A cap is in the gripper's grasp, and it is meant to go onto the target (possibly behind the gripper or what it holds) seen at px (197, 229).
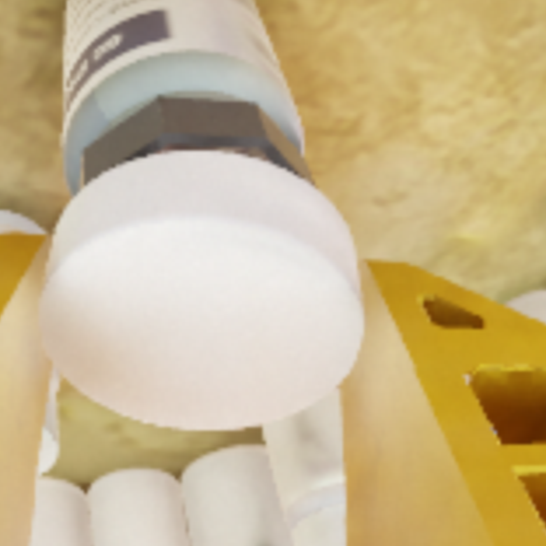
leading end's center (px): [203, 268]
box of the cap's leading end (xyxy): [53, 148, 354, 360]
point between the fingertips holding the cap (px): [202, 283]
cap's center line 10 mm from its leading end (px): [200, 339]
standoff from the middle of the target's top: 4 mm
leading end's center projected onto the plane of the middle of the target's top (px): [198, 243]
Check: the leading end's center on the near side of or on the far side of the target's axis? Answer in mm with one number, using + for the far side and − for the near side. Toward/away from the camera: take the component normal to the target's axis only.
2
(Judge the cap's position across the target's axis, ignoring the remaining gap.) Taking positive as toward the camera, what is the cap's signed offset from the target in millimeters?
-2 mm
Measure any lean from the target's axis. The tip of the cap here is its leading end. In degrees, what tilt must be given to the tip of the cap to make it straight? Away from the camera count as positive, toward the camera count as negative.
-2°
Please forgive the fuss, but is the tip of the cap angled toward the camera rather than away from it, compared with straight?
No
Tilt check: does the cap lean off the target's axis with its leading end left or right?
right
